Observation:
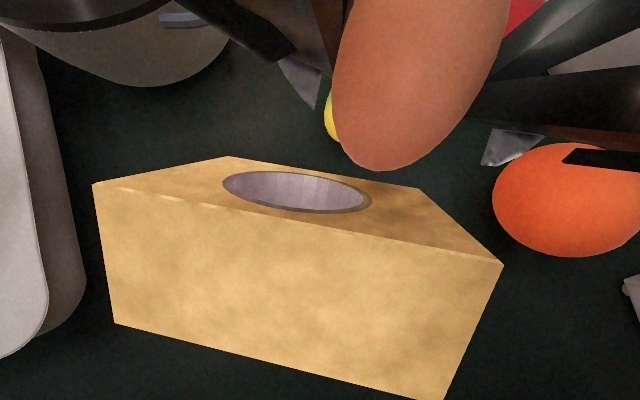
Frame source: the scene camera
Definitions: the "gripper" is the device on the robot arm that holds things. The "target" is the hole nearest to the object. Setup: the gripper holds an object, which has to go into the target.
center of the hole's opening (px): [299, 187]
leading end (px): [366, 167]
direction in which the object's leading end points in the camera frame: [-0.28, 0.86, 0.42]
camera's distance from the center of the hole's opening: 8.0 cm
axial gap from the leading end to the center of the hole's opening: 9.8 mm
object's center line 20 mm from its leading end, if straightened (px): [379, 104]
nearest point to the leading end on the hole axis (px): [303, 158]
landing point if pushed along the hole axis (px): [360, 195]
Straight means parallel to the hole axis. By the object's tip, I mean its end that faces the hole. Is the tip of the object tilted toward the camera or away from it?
away
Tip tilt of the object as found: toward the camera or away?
As found, the tip is tilted 7° away from the camera.
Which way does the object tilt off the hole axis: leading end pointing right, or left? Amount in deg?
9° left
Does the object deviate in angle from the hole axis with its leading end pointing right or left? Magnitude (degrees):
9° left
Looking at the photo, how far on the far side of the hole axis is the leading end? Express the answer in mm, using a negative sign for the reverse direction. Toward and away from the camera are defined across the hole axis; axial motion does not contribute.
2.4
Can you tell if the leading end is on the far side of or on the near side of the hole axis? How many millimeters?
2.4 mm to the far side
